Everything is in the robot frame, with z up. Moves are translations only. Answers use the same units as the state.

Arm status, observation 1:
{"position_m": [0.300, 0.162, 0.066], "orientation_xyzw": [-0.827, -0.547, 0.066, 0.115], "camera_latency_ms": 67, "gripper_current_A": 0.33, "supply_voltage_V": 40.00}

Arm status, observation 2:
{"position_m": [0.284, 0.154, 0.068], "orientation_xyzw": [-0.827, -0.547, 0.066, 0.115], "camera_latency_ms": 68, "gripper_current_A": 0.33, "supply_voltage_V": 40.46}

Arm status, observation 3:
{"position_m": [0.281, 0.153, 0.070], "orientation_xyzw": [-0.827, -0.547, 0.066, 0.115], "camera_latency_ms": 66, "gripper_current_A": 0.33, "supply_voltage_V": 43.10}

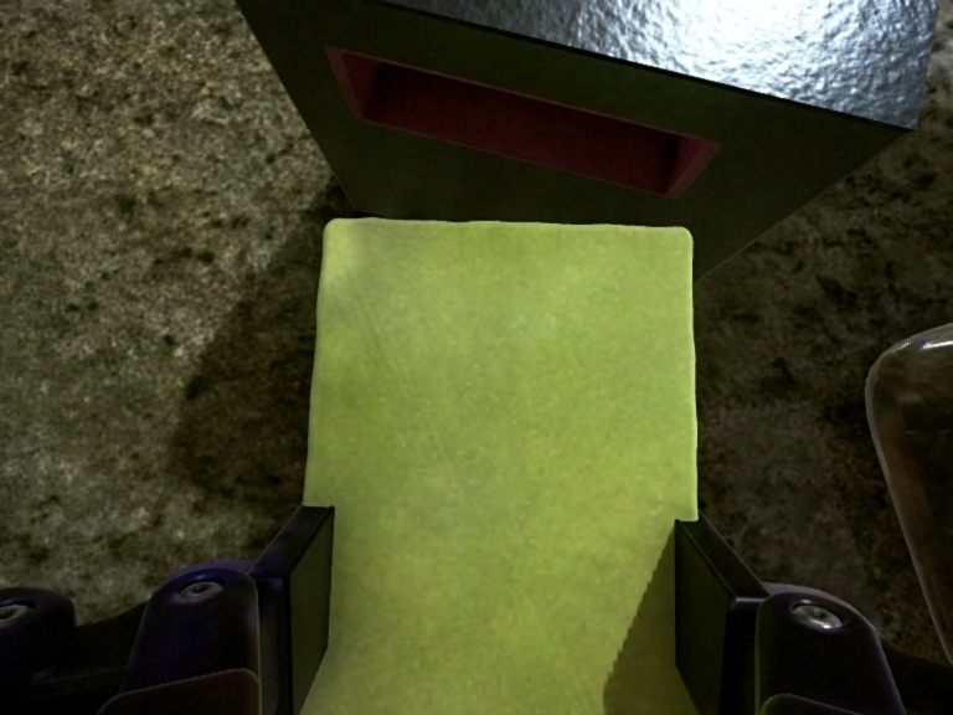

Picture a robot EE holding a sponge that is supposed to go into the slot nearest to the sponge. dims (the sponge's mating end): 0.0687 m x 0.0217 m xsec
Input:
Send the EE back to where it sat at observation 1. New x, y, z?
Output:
[0.300, 0.162, 0.066]
